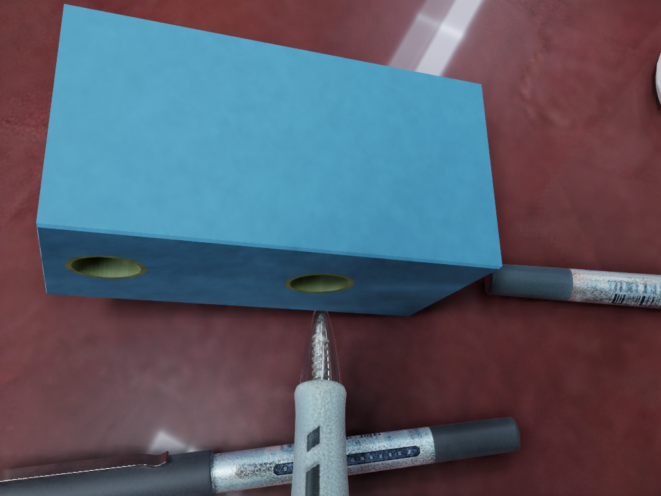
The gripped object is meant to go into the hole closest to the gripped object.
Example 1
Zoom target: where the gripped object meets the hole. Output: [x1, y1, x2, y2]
[150, 190, 450, 490]
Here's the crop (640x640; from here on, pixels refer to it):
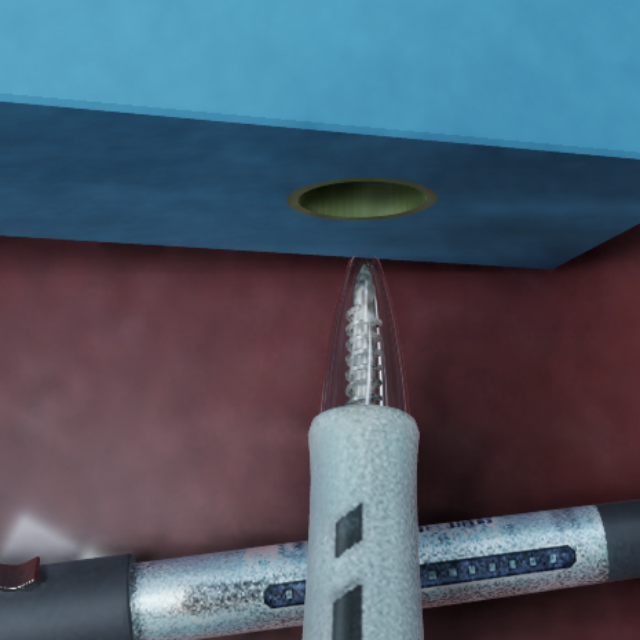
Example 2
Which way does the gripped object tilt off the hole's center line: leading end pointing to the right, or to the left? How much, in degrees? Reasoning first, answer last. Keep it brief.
Leading end at (364, 257)
30 mm back along its center line: (364, 553)
If it were straight, that would be at (370, 560)
The difference has a component of 6.3 px to the left
At about 10.53 px/mm, that's 6.3 / 10.53 = 0.6 mm
Its rear end leans asin(0.6 / 30) = 1° that way, so its leading end points to the right
Answer: 1° right
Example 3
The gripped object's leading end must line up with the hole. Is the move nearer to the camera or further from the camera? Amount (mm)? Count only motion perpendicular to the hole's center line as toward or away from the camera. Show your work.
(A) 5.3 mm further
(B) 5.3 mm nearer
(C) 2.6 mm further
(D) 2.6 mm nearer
Leading end at (364, 257), hole at (362, 200)
Gap along the axis ≈ 7.7 mm
Pushed straight in, it lands at (362, 186)
Its miss has a component of 14.0 px nearer to the camera
Scale that way ≈ 2.66 px/mm
Offset = 14.0 / 2.66 = 5.3 mm
Answer: A
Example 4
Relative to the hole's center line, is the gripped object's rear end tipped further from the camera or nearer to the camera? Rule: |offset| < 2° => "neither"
Nearer
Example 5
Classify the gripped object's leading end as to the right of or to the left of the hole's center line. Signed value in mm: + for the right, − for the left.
0.1
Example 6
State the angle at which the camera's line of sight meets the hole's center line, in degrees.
74
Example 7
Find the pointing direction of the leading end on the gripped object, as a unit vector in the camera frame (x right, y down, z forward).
[-0.01, -0.88, 0.48]
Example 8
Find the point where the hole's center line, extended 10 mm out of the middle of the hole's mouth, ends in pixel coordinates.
(364, 290)
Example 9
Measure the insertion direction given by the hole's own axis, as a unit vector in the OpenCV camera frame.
[-0.03, -0.94, 0.33]
